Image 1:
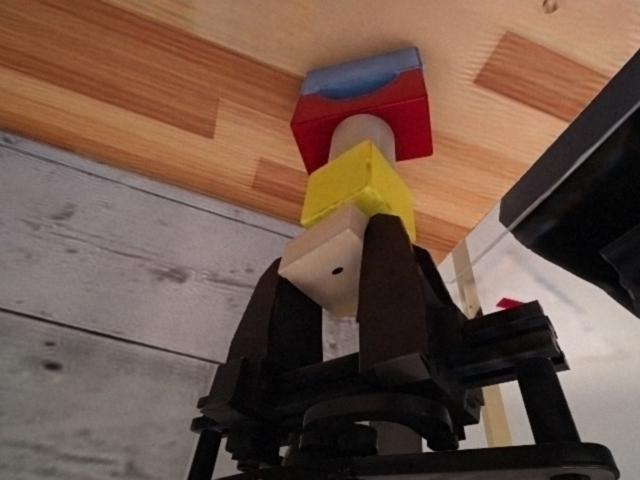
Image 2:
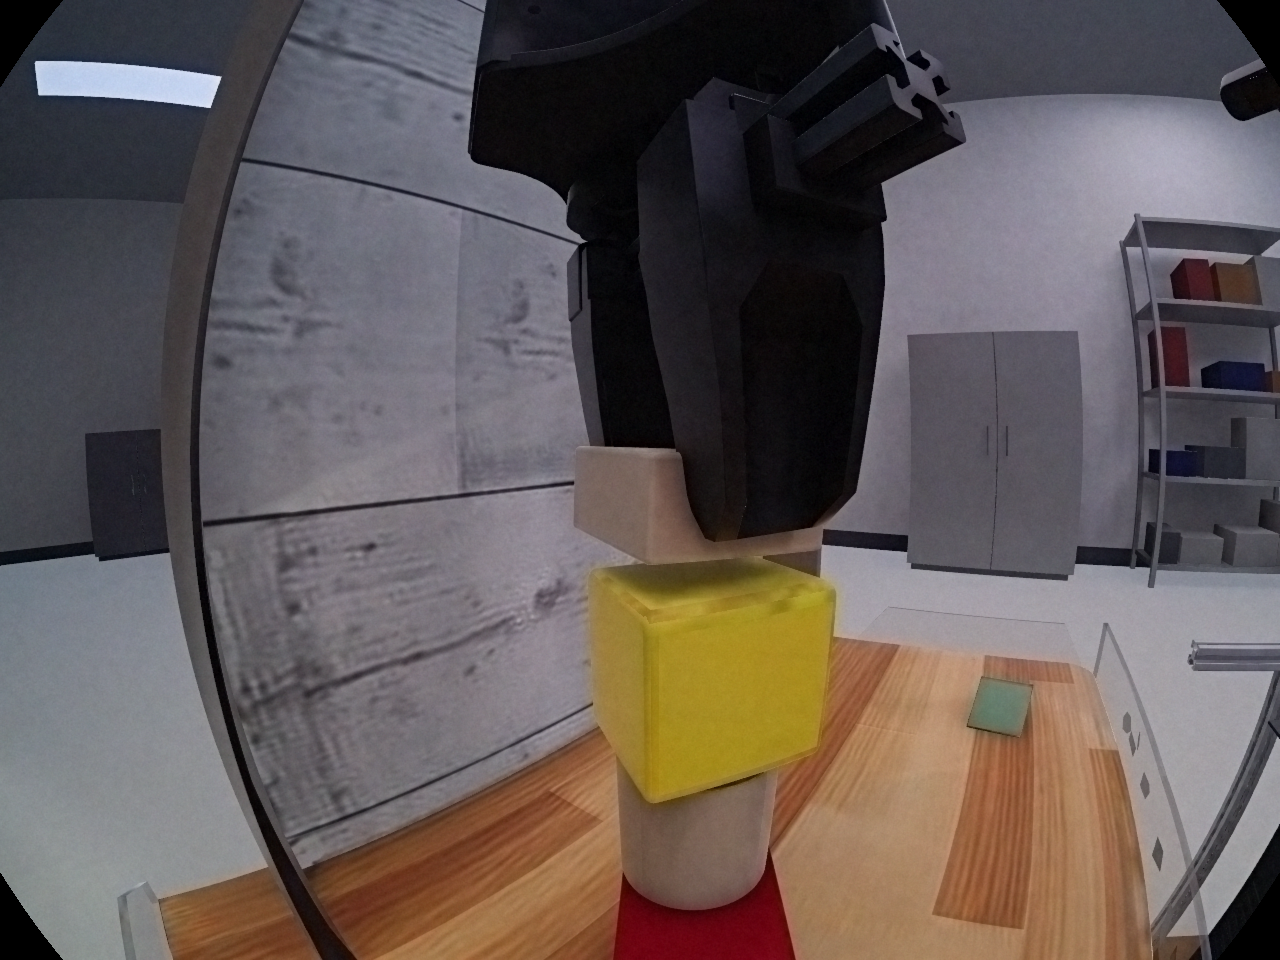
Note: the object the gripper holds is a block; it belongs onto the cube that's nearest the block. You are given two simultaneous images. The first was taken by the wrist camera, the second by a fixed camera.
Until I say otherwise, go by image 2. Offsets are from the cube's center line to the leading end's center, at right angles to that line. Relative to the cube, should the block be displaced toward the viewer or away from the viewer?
Toward the viewer
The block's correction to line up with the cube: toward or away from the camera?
Toward
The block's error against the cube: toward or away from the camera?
Away
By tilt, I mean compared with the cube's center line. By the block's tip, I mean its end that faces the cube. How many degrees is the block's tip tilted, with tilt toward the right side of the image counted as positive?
-3°
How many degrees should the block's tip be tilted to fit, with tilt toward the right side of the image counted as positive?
3°
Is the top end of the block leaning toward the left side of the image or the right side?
Right side
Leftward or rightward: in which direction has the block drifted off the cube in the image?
Leftward
